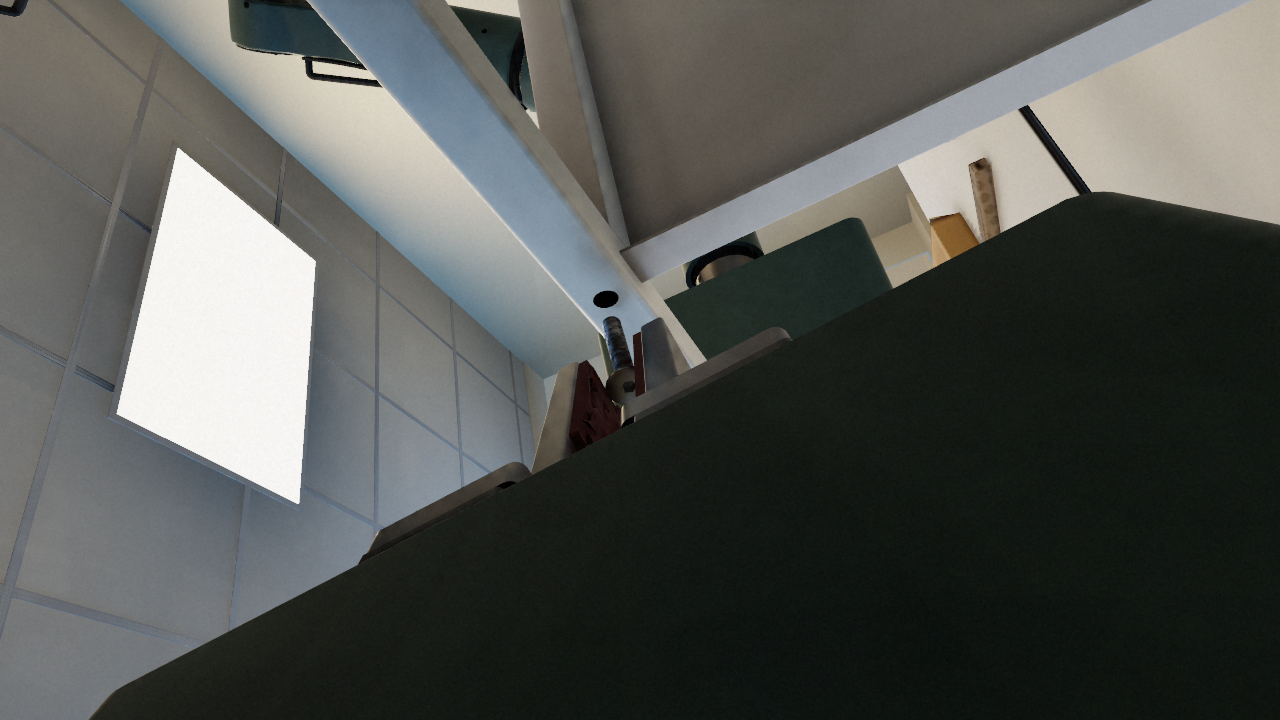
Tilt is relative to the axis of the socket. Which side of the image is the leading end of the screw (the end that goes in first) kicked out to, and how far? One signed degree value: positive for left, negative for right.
2°
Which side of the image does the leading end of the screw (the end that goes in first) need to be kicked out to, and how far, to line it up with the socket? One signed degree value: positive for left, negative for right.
-2°
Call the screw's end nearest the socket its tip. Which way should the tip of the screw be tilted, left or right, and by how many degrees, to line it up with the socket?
Right, 2 degrees
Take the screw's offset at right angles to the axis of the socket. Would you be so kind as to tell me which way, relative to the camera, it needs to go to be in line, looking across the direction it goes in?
Toward the camera
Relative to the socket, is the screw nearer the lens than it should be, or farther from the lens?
Farther
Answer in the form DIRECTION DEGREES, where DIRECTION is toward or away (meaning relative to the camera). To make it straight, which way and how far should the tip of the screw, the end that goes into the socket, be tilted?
toward 15
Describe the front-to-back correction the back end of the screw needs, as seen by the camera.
Leaning away from the camera
